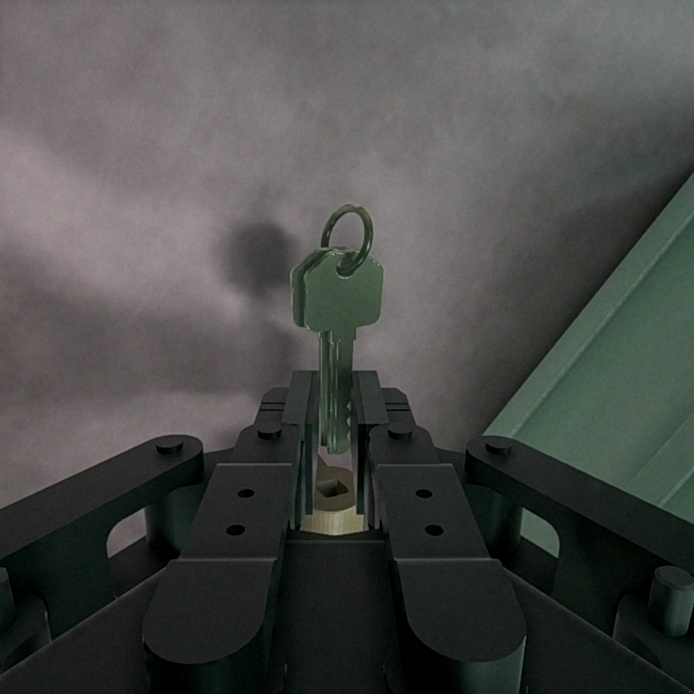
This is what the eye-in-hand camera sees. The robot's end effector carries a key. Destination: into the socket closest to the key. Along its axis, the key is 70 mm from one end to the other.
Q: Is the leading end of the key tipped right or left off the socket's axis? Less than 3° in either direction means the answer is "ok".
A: ok
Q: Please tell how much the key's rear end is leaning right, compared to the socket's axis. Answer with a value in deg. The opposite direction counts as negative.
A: -1
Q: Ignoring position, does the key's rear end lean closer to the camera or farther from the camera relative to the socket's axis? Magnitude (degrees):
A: 1° closer
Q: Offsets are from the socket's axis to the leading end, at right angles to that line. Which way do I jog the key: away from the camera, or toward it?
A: toward
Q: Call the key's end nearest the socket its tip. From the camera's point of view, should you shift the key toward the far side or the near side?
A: The near side
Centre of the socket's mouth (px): (330, 487)
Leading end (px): (332, 449)
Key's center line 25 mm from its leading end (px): (334, 374)
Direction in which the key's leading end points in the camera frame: [-0.03, 0.88, 0.47]
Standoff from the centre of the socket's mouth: 6.9 mm
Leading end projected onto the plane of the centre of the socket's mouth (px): (332, 468)
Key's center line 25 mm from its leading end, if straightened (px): (335, 374)
